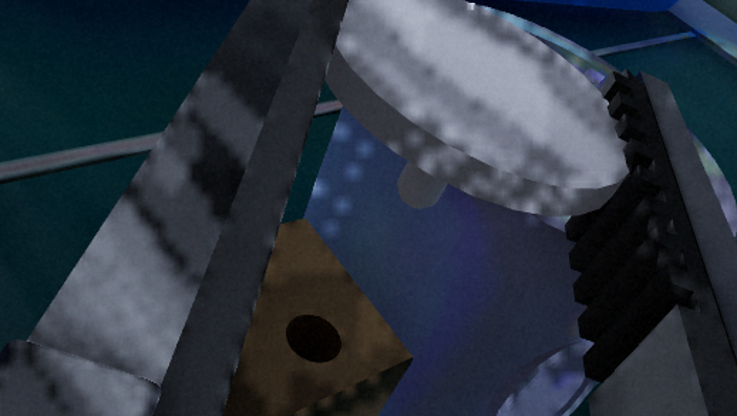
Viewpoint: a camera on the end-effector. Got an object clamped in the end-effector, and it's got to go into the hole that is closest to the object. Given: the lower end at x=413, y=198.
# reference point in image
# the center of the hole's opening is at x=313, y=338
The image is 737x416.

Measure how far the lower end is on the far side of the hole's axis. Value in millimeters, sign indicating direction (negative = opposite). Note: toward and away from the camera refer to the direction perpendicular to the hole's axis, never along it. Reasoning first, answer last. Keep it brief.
Lower end at x=413, y=198, hole at x=313, y=338
Gap along the axis ≈ 20.9 mm
Pushed straight in, it lands at x=339, y=329
Its miss has a component of 19.9 px away from the camera
Scale that way ≈ 6.62 px/mm
Offset = 19.9 / 6.62 = 3.0 mm
=> +3.0

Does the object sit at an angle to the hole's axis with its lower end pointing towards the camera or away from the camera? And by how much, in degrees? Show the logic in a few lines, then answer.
If it were straight, the object would be seen about 56° from end-on
It's seen about 57° from end-on
Its upper end leans 57 - 56 = 1° away from the camera, so its lower end points towards the camera
=> 1° towards

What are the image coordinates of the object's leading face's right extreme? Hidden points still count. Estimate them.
x=432, y=209

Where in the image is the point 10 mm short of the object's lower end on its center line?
x=456, y=122

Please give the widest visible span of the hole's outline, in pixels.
58

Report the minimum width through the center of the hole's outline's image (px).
44

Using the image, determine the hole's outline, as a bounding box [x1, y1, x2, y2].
[285, 314, 341, 362]

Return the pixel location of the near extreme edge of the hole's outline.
x=302, y=358

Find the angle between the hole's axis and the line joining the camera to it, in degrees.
44

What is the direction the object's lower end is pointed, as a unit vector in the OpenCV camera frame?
[-0.44, 0.80, 0.42]

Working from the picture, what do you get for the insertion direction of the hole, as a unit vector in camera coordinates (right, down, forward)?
[-0.43, 0.79, 0.45]

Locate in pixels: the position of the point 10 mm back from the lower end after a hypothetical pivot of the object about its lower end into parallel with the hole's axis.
x=454, y=123

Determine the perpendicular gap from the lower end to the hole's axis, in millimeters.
3.6

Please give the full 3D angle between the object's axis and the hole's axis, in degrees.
2
